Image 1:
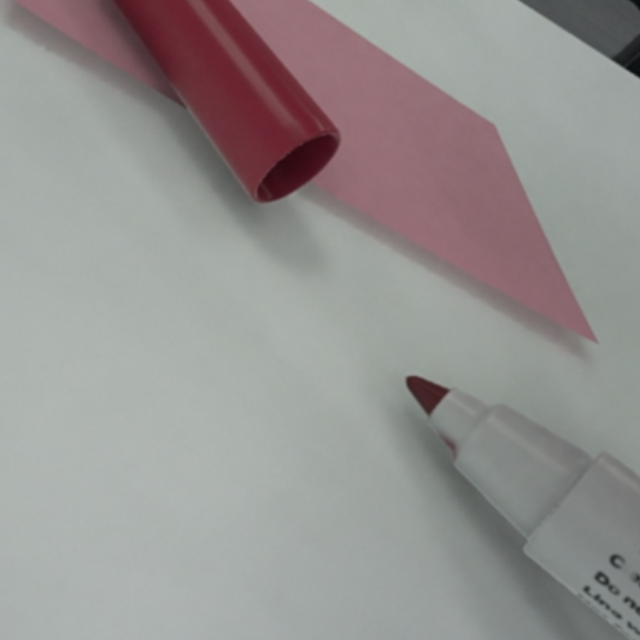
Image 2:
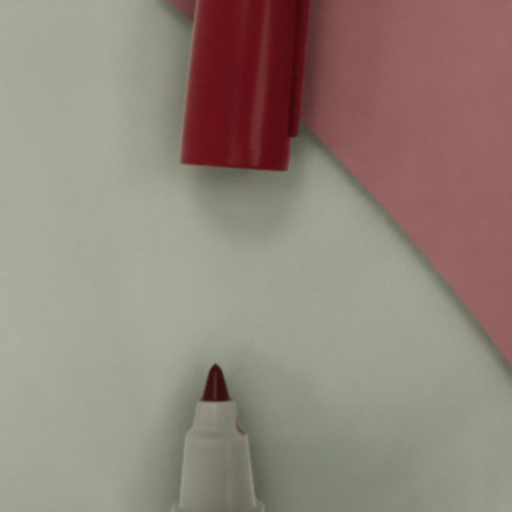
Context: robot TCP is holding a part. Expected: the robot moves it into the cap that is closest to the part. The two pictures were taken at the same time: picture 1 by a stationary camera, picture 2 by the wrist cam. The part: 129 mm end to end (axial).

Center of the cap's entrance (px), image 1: [297, 168]
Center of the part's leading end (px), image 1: [405, 376]
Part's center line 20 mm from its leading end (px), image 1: [529, 473]
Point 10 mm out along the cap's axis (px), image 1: [339, 222]
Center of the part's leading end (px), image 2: [215, 362]
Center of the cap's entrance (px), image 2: [234, 167]
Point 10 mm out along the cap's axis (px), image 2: [228, 235]
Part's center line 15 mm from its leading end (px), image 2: [216, 450]
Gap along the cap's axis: 32 mm
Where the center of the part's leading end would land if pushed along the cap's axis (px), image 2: [230, 167]
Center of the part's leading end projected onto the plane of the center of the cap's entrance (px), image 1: [270, 196]
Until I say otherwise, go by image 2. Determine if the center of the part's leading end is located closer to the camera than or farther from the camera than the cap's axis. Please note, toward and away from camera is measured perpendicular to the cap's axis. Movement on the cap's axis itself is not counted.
Farther
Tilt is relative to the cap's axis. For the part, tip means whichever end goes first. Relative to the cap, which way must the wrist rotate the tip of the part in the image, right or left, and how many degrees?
Right, 4 degrees
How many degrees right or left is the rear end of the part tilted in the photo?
4° right.
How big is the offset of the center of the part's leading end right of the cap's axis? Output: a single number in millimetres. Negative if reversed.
-1
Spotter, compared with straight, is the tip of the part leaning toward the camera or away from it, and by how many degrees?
Away from the camera, 15°
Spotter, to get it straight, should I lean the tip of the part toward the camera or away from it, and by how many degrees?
Toward the camera, 15°
